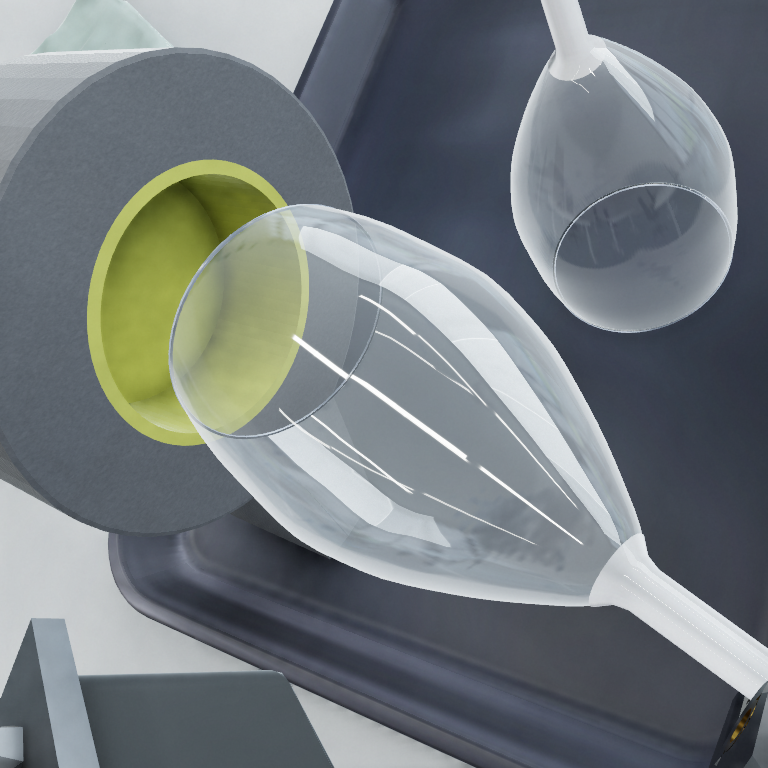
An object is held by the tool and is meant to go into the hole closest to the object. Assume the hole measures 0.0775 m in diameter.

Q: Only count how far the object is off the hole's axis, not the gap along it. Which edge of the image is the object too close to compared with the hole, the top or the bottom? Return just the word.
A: bottom
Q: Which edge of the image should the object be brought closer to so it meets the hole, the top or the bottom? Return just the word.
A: top
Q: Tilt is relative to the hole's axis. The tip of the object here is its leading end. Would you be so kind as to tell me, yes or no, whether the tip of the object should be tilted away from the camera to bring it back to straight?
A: No
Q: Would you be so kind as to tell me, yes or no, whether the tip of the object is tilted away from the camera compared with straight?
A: Yes
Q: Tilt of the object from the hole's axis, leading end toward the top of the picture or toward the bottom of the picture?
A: Up
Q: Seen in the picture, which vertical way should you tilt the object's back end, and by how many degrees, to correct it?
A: Up, 16°
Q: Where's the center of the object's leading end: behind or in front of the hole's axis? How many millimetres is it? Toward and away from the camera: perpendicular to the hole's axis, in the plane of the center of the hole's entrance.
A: In front, 0.4 mm
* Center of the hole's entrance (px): (214, 307)
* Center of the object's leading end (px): (284, 327)
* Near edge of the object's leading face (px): (180, 298)
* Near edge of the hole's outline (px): (104, 281)
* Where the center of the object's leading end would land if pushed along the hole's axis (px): (213, 310)
